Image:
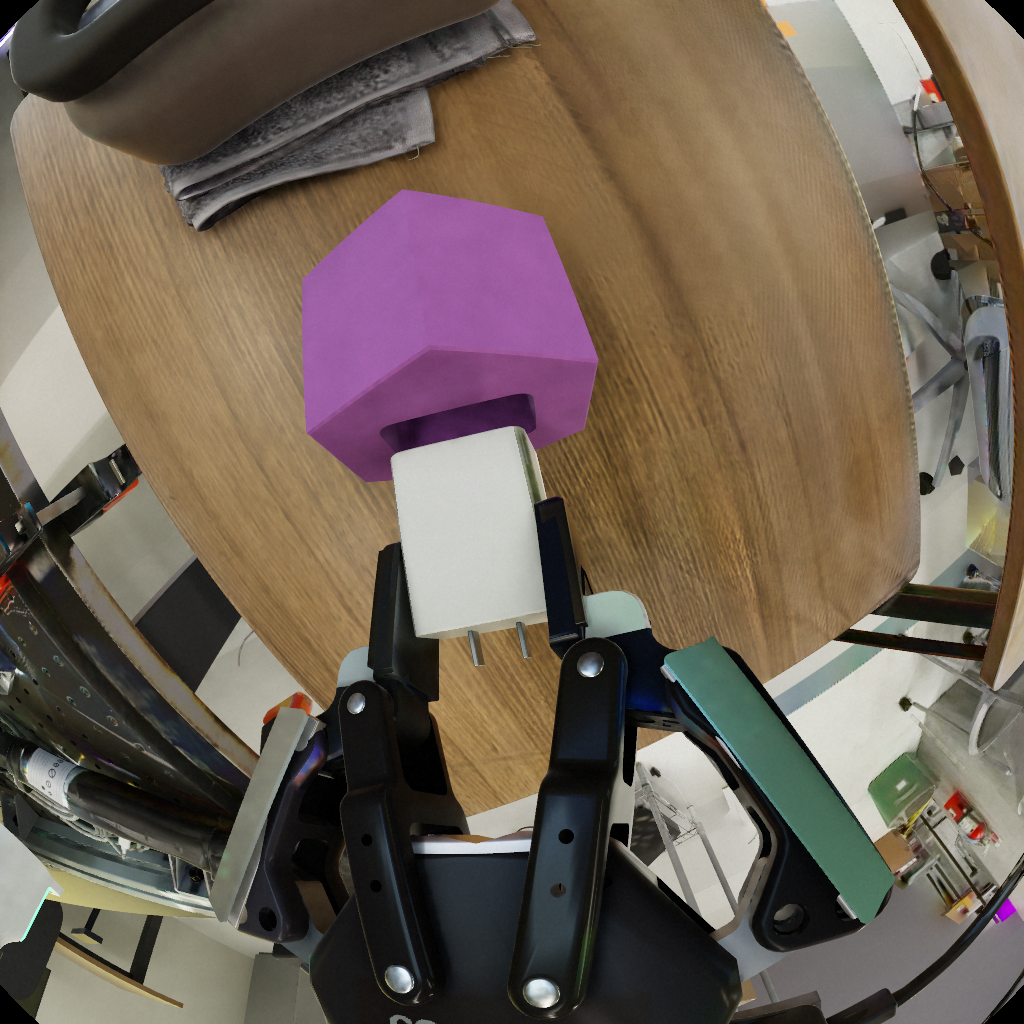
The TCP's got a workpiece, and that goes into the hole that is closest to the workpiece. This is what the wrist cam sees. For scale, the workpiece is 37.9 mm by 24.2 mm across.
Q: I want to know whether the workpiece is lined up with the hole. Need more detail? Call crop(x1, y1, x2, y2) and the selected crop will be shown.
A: crop(260, 270, 730, 740)
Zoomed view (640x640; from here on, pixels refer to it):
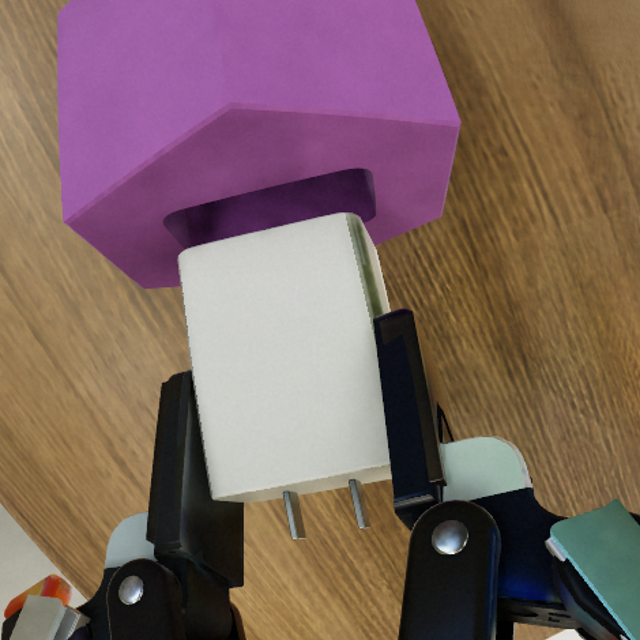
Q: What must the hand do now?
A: Swing the workpiece's back end 2 degrees right and 6 degrees away from the camera, pivoting on its leading end. Roll it 6 degrees clockwise, as seen from its back end. Then guide it straight in.
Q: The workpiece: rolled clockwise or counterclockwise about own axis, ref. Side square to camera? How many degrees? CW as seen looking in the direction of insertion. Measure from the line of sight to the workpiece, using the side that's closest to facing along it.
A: counterclockwise, 12 degrees
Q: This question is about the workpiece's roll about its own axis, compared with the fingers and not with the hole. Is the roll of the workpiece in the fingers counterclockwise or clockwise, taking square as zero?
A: clockwise
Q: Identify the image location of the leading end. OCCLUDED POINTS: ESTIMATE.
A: [279, 251]
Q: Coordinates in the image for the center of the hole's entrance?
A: [275, 217]
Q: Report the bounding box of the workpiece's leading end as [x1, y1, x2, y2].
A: [179, 206, 375, 291]
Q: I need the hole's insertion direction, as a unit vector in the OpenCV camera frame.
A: [-0.22, -0.95, 0.23]
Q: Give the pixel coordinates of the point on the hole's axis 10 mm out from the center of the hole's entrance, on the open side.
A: [284, 261]
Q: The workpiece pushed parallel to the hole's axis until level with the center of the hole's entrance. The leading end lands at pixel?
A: [272, 218]
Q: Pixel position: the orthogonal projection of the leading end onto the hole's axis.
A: [282, 250]
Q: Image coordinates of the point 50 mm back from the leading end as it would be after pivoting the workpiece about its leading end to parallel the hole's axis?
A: [333, 495]
